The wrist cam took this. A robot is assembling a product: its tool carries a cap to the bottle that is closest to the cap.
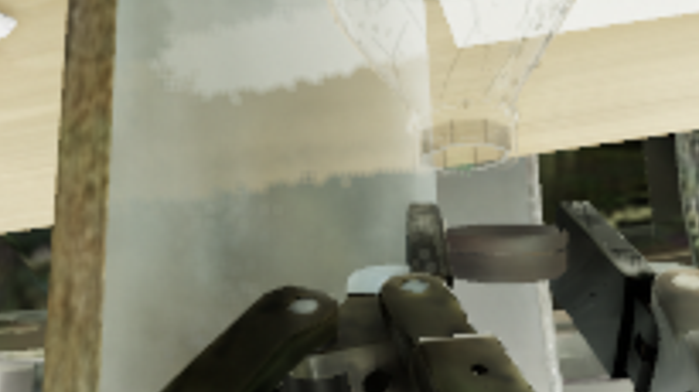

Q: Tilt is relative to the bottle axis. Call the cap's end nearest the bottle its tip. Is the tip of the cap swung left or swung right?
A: It's swung right.
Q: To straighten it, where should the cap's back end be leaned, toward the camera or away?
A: It should be leaned toward the camera.
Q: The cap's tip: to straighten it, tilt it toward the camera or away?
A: Away, by 19°.
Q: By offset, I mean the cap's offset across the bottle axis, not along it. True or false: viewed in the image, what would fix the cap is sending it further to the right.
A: False
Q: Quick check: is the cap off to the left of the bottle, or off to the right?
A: It's off to the right.
